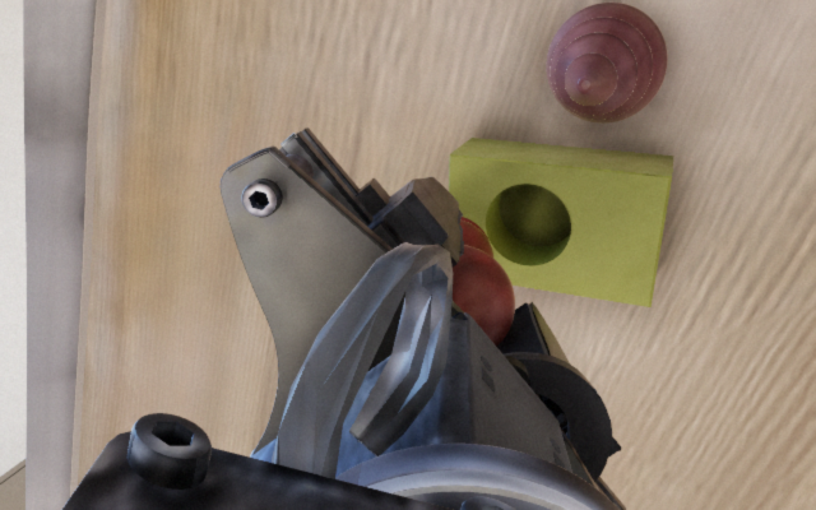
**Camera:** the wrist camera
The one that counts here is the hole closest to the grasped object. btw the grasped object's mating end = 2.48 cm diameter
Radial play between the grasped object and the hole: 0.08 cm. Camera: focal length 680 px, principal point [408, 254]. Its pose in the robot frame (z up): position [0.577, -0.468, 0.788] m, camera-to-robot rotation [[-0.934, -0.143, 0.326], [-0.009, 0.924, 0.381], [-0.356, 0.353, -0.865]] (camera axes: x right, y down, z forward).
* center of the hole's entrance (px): [527, 225]
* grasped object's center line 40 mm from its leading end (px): [452, 296]
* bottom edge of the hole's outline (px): [524, 265]
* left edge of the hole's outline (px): [485, 220]
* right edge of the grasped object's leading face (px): [491, 257]
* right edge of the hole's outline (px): [571, 231]
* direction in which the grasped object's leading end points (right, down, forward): [0.04, -0.25, 0.97]
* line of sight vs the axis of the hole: 22 degrees
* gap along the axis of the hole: 17.1 mm
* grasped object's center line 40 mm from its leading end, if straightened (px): [401, 312]
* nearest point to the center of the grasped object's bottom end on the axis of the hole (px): [515, 244]
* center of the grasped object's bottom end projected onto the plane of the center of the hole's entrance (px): [466, 236]
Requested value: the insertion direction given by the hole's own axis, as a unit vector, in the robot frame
[0.00, 0.00, -1.00]
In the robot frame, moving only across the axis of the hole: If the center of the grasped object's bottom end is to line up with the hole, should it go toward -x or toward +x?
-x
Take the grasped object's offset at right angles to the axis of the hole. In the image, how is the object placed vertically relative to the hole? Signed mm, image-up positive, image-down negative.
-5.9 mm
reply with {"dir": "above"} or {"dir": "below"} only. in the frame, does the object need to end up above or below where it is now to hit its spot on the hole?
{"dir": "above"}
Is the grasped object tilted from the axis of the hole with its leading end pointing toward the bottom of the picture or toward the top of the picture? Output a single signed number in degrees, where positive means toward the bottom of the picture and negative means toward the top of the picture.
8
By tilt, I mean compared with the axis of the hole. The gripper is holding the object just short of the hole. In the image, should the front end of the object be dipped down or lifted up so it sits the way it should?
up
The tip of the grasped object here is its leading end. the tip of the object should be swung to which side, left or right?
right
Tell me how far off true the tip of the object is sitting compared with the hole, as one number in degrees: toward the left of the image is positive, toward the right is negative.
18°
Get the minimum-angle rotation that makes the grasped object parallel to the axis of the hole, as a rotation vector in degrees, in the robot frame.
[-8, 18, 0]
